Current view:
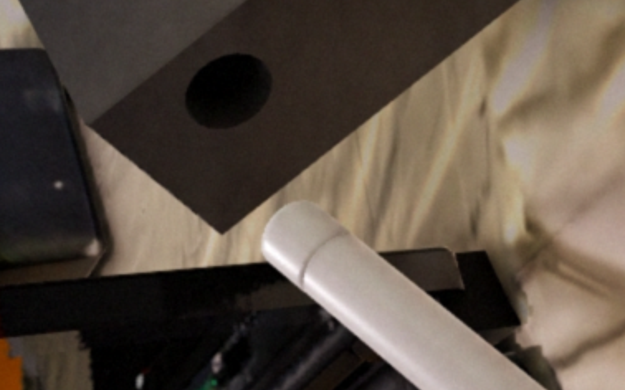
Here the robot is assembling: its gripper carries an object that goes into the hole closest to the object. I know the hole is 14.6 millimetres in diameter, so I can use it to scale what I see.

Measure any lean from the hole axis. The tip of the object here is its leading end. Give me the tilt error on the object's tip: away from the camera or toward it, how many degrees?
Toward the camera, 6.9°
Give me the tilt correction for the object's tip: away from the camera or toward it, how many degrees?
Away from the camera, 6.9°
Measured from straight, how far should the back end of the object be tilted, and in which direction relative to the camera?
6.9°, toward the camera
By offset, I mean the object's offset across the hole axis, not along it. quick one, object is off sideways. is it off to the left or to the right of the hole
to the left
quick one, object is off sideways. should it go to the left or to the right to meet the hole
to the right
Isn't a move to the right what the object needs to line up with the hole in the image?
Yes
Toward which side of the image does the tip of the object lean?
Left
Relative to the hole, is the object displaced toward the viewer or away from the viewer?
Toward the viewer
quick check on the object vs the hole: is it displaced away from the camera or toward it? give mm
toward the camera, 6 mm
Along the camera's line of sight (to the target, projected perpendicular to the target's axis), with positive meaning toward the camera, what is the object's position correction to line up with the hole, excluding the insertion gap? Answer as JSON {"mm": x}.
{"mm": -6}
